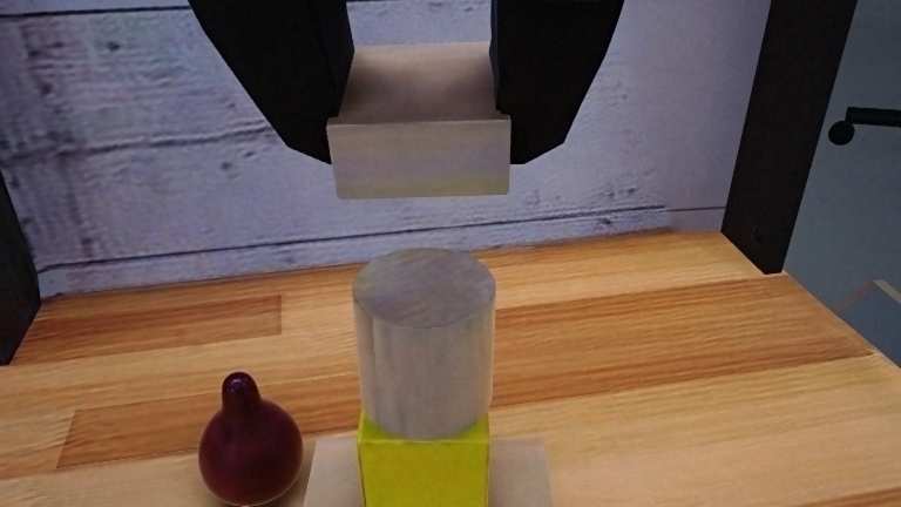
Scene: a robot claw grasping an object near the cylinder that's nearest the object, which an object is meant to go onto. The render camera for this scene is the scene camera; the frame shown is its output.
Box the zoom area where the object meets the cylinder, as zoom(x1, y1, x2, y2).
zoom(230, 10, 610, 390)
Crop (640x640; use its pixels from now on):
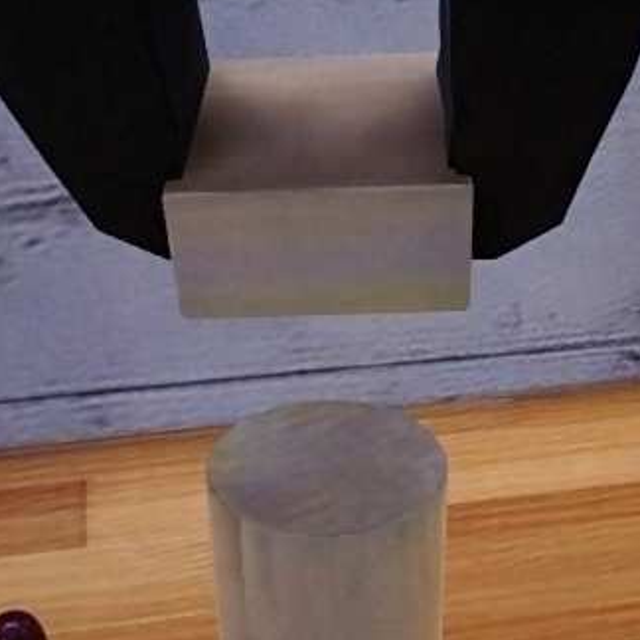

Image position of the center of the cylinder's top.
(326,459)

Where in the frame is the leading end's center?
(328,238)

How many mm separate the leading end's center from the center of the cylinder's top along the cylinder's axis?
28 mm

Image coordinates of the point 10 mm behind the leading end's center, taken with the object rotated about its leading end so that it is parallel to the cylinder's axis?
(326,151)

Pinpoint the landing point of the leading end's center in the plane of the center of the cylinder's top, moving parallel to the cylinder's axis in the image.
(332,450)

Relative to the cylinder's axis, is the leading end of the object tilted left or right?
Right

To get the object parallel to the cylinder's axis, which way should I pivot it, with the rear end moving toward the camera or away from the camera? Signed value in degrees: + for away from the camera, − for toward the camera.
8

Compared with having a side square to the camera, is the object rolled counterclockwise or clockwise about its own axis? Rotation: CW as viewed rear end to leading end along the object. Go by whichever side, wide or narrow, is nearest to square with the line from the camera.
Clockwise

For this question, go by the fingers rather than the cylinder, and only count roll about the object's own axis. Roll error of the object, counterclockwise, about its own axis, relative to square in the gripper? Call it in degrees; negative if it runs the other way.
0

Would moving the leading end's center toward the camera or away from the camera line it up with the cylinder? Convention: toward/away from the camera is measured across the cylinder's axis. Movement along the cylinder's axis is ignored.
Toward

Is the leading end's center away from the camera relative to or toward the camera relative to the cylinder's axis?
Away
